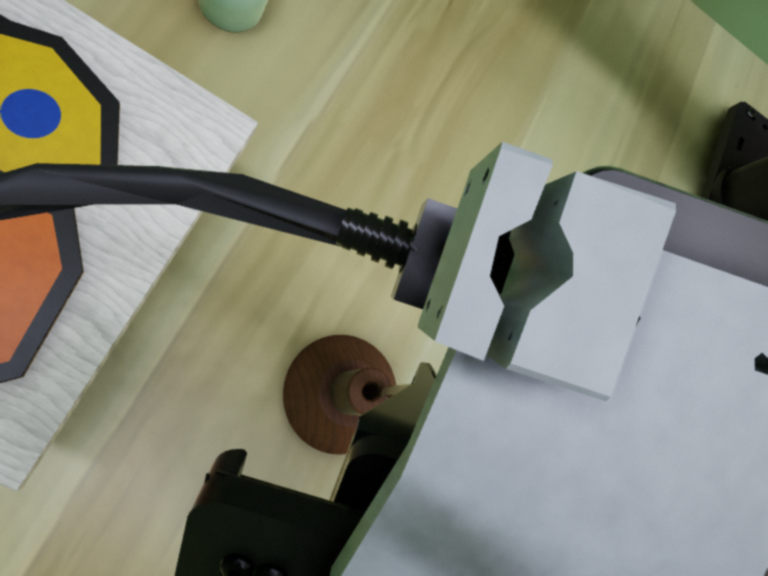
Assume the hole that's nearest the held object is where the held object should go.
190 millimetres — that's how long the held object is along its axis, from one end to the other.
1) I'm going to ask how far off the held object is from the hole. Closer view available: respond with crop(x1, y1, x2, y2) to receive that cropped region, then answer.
crop(330, 340, 430, 440)
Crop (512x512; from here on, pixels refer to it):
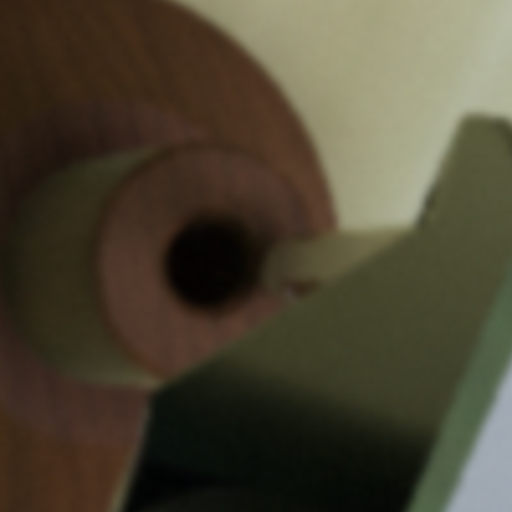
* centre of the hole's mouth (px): [209, 264]
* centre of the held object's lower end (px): [293, 271]
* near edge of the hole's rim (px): [162, 266]
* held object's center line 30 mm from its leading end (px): [331, 270]
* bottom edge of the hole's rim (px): [212, 314]
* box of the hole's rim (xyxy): [163, 215, 255, 313]
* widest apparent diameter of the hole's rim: 99 px
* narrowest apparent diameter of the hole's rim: 92 px
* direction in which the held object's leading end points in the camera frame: [-0.12, 0.18, 0.98]
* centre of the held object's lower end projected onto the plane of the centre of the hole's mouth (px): [288, 271]
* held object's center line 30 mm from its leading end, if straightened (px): [399, 265]
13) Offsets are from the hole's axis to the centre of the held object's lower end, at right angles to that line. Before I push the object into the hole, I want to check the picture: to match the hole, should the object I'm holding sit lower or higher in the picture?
higher
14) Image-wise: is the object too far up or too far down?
Too far down
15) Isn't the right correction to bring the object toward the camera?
Yes
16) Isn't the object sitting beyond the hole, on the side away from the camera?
Yes
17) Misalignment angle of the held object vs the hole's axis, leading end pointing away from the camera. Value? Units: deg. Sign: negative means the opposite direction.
13
